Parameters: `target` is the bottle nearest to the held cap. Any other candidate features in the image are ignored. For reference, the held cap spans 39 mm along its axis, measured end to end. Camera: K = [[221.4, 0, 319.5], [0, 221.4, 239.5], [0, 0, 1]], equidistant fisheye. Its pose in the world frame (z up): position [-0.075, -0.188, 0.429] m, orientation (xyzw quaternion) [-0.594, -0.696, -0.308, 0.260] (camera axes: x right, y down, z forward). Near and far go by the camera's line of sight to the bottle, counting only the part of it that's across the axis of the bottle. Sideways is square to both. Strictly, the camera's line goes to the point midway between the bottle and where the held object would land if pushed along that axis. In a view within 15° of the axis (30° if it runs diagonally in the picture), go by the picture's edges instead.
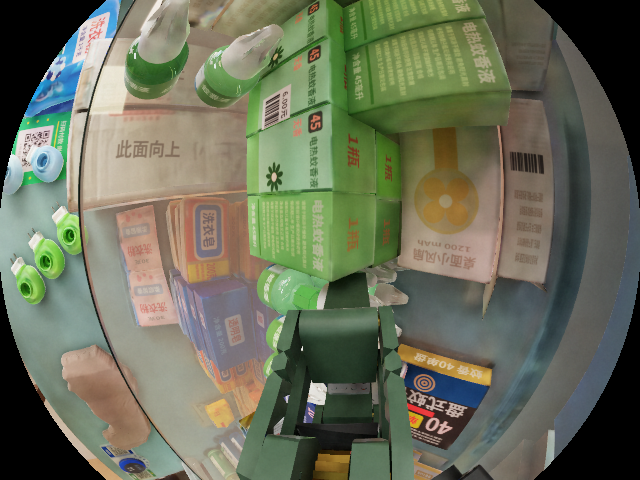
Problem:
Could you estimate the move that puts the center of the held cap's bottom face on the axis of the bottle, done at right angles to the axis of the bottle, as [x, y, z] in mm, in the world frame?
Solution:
[3.7, -1.2, 0.0]

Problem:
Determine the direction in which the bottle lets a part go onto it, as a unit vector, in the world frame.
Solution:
[0.00, 0.00, -1.00]

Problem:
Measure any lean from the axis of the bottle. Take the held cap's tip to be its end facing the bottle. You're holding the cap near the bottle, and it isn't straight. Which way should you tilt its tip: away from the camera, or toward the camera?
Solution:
away

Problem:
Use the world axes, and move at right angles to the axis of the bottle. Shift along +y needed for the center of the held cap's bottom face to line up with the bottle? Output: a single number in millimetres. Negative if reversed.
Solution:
-1

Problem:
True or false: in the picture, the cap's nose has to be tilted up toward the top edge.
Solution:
True

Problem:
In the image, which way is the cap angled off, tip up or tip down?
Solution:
Tip down

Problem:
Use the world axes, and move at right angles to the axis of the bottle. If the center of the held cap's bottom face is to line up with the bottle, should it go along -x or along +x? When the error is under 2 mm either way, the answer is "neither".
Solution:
+x

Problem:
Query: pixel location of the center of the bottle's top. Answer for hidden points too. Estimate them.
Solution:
[317, 303]

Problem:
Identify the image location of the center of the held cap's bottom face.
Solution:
[326, 301]

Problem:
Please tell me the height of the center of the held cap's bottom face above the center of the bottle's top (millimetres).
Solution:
6 mm

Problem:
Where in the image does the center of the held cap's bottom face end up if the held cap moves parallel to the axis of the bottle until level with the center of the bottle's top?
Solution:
[319, 298]
